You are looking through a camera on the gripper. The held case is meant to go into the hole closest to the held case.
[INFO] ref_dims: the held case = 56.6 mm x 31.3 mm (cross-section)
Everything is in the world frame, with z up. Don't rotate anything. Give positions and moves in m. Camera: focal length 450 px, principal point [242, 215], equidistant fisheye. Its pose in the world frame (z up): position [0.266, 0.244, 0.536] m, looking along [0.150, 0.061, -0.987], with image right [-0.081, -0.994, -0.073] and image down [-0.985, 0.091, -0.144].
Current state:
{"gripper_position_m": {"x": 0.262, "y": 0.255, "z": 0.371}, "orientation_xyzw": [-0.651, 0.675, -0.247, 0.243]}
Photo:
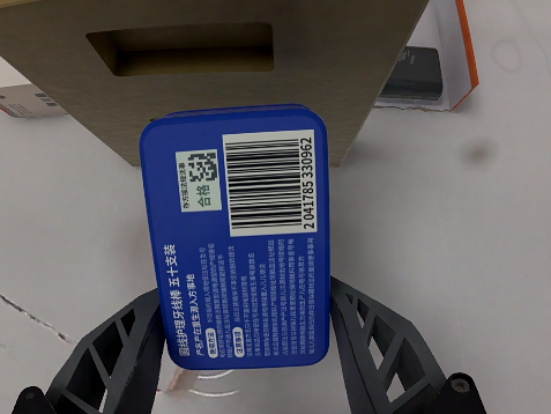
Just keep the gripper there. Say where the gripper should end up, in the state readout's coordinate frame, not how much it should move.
{"x": 0.262, "y": 0.255, "z": 0.371}

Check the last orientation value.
[-0.651, 0.675, -0.247, 0.243]

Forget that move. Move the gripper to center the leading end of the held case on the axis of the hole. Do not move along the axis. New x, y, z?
{"x": 0.264, "y": 0.270, "z": 0.378}
